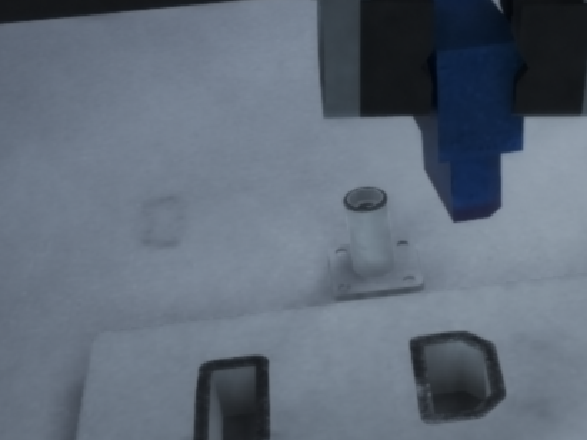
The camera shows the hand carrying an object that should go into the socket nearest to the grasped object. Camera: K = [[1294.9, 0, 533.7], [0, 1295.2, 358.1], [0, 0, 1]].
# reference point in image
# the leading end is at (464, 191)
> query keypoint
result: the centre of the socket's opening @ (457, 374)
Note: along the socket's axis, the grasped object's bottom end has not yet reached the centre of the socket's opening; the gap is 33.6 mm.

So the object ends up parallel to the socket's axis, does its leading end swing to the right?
Yes
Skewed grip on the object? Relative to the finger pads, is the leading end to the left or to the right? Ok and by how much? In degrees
Right, 4.7°
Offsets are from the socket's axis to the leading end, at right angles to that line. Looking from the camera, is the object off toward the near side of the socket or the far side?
Far side
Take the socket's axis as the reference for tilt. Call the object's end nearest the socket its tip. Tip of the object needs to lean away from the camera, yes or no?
Yes
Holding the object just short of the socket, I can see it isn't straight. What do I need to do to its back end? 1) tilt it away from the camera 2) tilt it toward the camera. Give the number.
2
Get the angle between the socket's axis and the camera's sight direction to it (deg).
50.8°
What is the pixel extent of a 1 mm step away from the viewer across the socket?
3.8
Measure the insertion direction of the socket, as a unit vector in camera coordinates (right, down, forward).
[0.03, 0.78, 0.63]
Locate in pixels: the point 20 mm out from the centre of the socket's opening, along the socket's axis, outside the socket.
(448, 276)
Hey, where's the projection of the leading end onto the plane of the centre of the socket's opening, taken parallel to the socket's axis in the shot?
(477, 363)
